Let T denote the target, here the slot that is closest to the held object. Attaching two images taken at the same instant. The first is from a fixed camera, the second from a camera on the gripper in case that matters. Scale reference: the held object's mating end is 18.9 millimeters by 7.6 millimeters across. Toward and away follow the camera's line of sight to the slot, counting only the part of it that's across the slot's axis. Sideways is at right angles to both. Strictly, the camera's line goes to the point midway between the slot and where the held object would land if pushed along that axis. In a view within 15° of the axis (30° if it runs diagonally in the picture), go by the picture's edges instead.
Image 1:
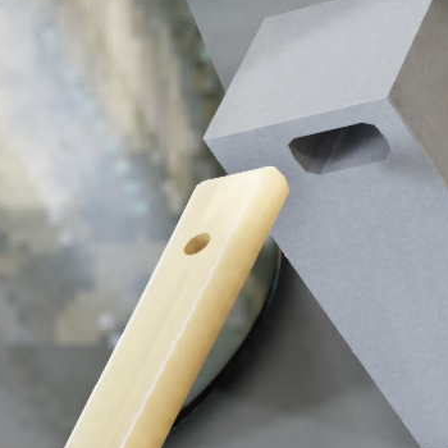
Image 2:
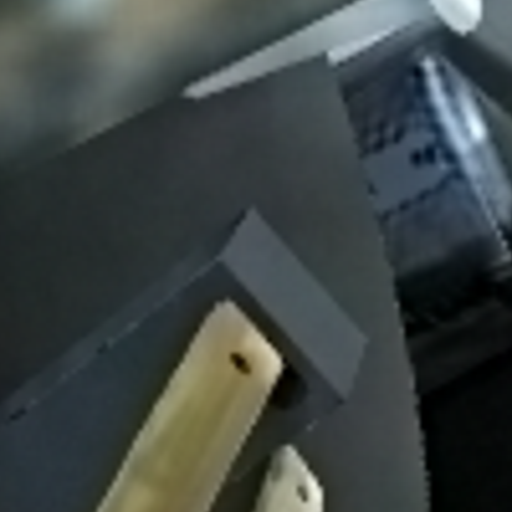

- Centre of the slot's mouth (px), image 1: (340, 149)
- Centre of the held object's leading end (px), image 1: (245, 182)
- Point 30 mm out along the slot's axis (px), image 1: (287, 260)
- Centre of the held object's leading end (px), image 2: (246, 337)
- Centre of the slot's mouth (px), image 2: (268, 370)
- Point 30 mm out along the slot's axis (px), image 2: (241, 427)
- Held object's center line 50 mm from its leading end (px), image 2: (195, 434)
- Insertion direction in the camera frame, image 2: [0.25, -0.19, 0.95]
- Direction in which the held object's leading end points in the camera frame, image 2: [0.25, -0.18, 0.95]
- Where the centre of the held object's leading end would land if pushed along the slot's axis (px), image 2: (259, 313)
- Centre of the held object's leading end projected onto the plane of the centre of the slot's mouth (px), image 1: (270, 132)
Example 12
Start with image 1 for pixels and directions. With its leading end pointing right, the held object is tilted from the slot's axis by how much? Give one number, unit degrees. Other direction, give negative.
1
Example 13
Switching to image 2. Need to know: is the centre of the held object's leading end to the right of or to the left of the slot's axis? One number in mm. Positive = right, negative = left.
-7
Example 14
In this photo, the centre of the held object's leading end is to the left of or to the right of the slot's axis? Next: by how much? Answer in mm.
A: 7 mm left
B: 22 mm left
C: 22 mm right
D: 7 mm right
A
